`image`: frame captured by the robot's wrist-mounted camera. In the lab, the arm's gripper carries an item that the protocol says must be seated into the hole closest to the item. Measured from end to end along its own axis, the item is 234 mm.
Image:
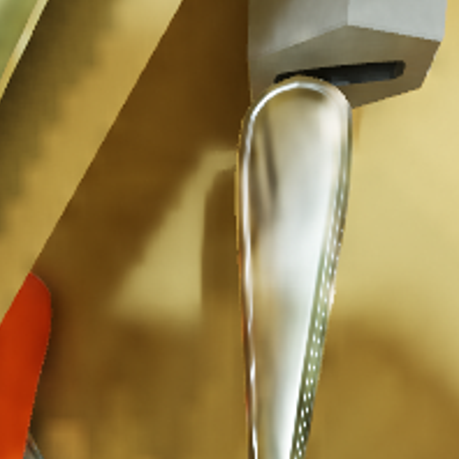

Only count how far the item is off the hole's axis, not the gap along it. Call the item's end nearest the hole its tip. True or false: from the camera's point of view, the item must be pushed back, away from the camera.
True
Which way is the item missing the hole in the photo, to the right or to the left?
It's missing it to the left.
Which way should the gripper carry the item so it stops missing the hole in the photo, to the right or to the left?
It should carry it to the right.
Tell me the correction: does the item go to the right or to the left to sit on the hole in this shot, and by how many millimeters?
To the right, 7.8 millimeters
